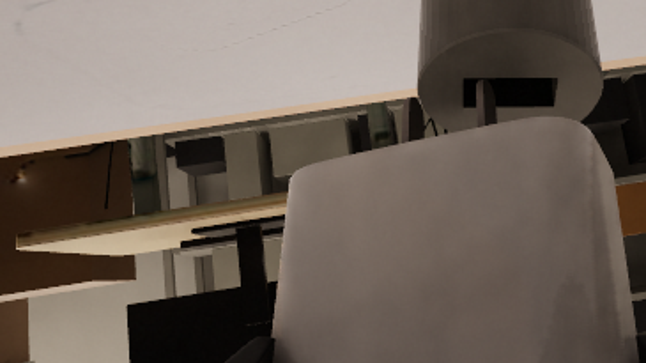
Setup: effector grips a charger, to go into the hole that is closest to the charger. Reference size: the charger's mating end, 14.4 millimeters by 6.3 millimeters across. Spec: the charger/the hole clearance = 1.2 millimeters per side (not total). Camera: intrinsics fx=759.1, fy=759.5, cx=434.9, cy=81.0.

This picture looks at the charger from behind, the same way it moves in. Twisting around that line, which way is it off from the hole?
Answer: Counterclockwise.
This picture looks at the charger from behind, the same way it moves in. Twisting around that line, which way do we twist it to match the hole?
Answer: Clockwise.
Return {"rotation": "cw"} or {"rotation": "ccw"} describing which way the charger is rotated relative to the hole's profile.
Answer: {"rotation": "ccw"}
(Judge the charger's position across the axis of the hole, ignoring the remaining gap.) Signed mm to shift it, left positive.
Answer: -10.5 mm
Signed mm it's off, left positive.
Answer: 10.5 mm
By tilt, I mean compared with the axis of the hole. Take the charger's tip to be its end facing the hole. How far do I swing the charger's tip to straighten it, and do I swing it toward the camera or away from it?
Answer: 5°, away from the camera
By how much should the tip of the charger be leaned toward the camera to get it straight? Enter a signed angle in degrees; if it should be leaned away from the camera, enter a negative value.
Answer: -5°
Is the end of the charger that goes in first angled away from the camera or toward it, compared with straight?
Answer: toward
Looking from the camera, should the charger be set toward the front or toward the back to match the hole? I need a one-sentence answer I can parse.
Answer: It should be set toward the back.
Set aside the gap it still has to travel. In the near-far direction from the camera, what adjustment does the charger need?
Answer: Move it farther from the camera.
